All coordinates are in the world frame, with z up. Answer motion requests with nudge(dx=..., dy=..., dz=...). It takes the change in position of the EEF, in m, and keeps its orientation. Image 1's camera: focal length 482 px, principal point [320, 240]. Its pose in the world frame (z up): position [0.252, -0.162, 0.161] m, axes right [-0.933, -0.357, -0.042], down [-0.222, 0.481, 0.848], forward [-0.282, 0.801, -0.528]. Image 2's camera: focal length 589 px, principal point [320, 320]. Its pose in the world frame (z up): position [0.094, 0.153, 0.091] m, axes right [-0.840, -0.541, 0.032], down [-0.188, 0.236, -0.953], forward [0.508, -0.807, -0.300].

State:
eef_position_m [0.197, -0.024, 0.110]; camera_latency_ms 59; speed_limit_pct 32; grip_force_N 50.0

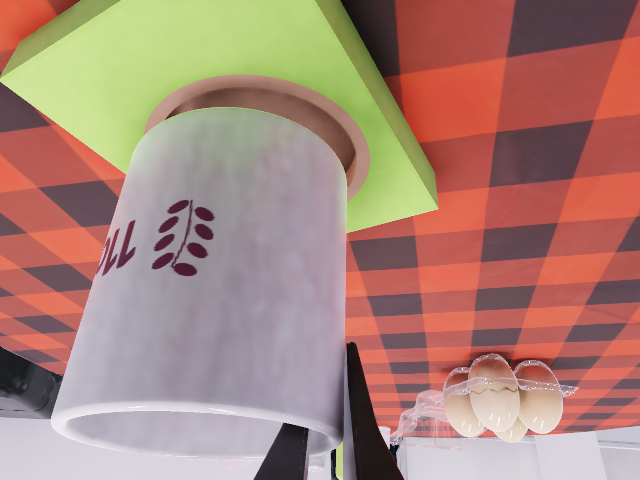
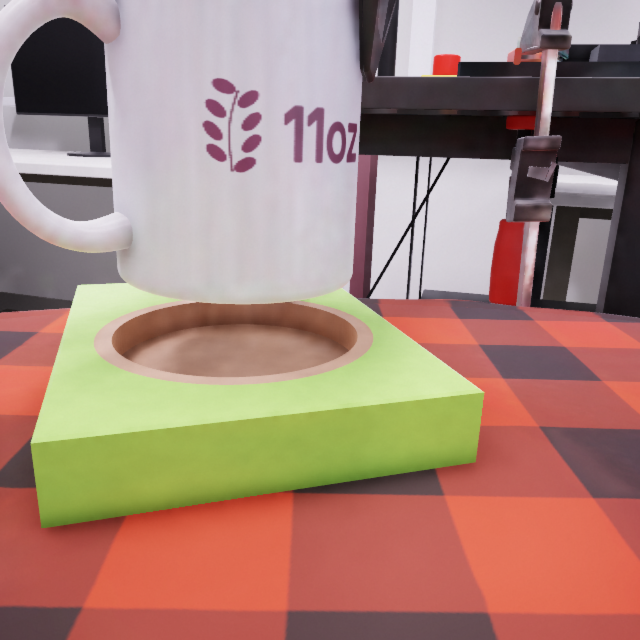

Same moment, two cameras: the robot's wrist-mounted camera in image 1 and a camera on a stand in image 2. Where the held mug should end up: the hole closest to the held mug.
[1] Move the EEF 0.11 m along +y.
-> nudge(dx=0.000, dy=0.110, dz=0.000)

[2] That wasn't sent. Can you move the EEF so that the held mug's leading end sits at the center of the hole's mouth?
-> nudge(dx=-0.007, dy=0.008, dz=-0.018)
